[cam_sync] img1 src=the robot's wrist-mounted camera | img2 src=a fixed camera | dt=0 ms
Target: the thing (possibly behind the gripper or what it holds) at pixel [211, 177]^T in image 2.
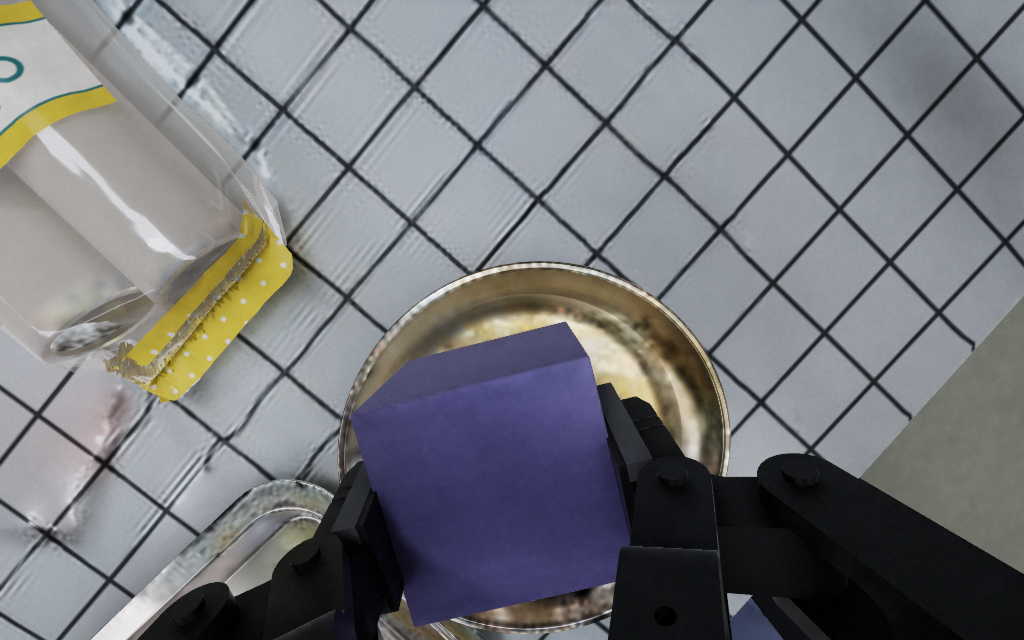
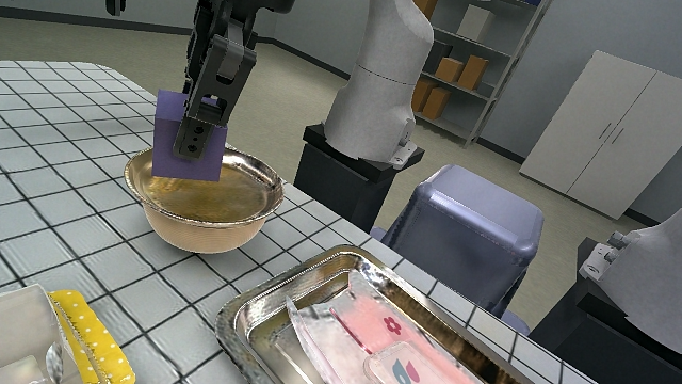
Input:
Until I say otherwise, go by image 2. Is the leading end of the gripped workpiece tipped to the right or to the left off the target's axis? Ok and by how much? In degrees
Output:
Left, 1 degree
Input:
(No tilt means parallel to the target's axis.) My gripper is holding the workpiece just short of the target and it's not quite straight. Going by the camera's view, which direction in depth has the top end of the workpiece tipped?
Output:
Toward the camera
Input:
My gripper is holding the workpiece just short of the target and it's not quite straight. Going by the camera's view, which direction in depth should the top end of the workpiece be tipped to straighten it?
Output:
Away from the camera
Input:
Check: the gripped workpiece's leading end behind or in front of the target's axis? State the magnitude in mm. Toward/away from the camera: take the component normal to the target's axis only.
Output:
In front, 9.2 mm
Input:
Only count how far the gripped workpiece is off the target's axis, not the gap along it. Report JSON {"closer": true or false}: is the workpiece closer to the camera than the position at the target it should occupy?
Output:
{"closer": true}
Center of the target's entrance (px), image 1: (539, 457)
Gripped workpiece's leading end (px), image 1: (505, 417)
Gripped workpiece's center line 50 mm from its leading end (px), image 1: (499, 496)
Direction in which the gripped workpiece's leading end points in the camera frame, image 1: [0.01, -0.14, 0.99]
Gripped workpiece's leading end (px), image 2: (186, 162)
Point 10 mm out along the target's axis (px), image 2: (213, 168)
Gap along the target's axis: 17.5 mm
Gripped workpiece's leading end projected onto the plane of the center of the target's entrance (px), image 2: (184, 179)
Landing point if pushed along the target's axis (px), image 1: (504, 401)
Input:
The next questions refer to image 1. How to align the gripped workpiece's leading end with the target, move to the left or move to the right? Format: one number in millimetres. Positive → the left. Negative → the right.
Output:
-8.8
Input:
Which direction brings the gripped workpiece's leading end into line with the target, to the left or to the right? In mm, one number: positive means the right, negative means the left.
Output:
8.8
